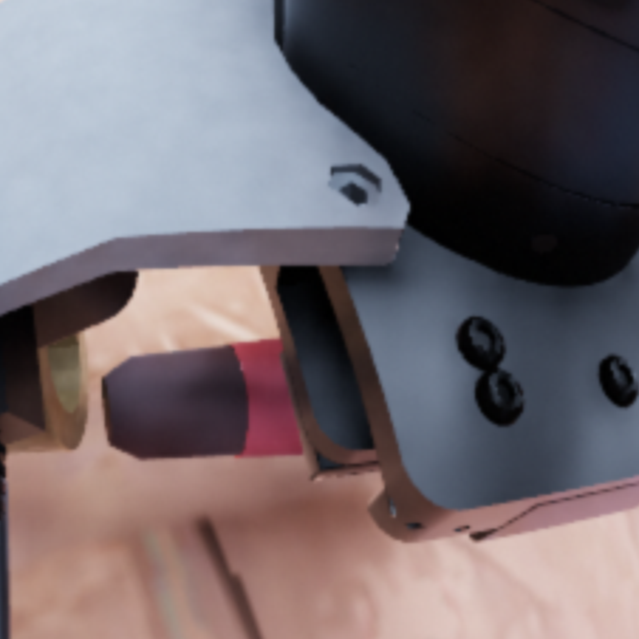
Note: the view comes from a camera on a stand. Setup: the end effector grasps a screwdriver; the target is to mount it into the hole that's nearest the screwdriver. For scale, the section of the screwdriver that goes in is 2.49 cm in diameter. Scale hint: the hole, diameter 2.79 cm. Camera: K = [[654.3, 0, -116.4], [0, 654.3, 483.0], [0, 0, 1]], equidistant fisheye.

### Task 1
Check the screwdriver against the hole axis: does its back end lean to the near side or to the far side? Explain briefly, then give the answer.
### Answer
If it were straight, the screwdriver would be seen about 79° from end-on
It's seen about 96° from end-on
Its back end leans 96 - 79 = 17° to the far side, so its leading end points to the near side
Final answer: Far side

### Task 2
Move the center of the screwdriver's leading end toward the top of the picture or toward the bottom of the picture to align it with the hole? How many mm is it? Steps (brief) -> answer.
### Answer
Leading end at (106, 410), hole at (64, 347)
Gap along the axis ≈ 5.7 mm
Pushed straight in, it lands at (82, 412)
Its miss has a component of 66.4 px toward the bottom of the picture
Scale that way ≈ 4.49 px/mm
Offset = 66.4 / 4.49 = 14.8 mm
Final answer: Up, 14.8 mm

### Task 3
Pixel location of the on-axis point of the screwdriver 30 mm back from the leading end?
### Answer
(230, 400)

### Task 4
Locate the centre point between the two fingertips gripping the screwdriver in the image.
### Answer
(339, 412)

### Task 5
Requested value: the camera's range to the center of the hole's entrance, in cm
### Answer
14.3 cm

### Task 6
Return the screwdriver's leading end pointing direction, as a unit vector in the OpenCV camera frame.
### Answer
[-0.97, 0.08, 0.24]

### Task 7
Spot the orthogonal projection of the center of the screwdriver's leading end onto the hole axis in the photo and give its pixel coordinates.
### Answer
(90, 344)
